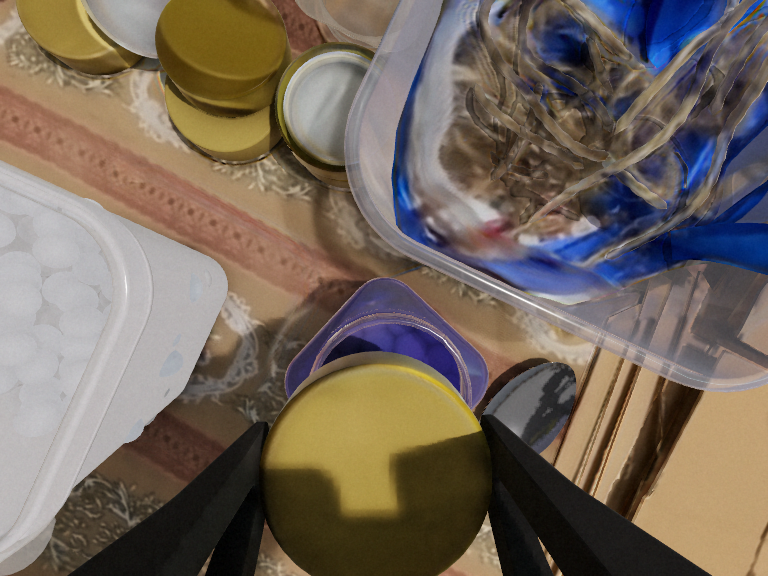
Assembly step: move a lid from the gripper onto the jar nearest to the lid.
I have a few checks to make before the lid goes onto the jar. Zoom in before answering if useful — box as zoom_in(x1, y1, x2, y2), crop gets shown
zoom_in(160, 186, 550, 576)
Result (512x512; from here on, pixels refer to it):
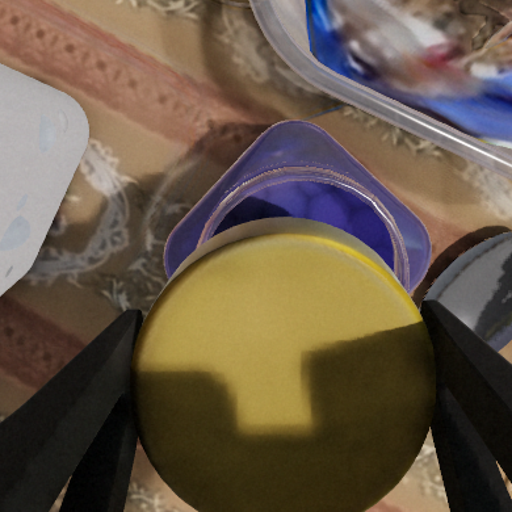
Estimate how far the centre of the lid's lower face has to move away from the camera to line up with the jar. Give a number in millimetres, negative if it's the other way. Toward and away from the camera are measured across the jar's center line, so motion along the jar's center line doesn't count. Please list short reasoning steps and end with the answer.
Leading end at (283, 349), jar at (302, 281)
Gap along the axis ≈ 13.4 mm
Pushed straight on, it lands at (283, 324)
Its miss has a component of 41.4 px away from the camera
Scale that way ≈ 4.14 px/mm
Offset = 41.4 / 4.14 = 10.0 mm
Final answer: -10.0
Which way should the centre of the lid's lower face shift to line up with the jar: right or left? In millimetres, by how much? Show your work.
Leading end at (283, 349), jar at (302, 281)
Gap along the axis ≈ 13.4 mm
Pushed straight on, it lands at (283, 324)
Its miss has a component of 21.8 px left
Scale that way ≈ 4.19 px/mm
Offset = 21.8 / 4.19 = 5.2 mm
Final answer: right, 5.2 mm
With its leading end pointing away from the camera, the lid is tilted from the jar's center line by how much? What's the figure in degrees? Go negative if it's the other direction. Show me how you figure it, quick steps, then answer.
If it were straight, the lid would be seen about 24° from end-on
It's seen about 25° from end-on
Its tail end leans 25 - 24 = 1° away from the camera, so its leading end points toward the camera
Final answer: -1
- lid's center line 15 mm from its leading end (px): (284, 387)
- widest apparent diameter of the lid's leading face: 268 px
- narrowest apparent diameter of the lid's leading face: 260 px
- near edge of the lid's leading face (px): (274, 216)
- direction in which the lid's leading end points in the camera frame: [-0.02, -0.04, 1.00]
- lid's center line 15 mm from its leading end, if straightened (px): (284, 385)
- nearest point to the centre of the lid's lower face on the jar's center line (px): (305, 301)
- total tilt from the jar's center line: 1 degree
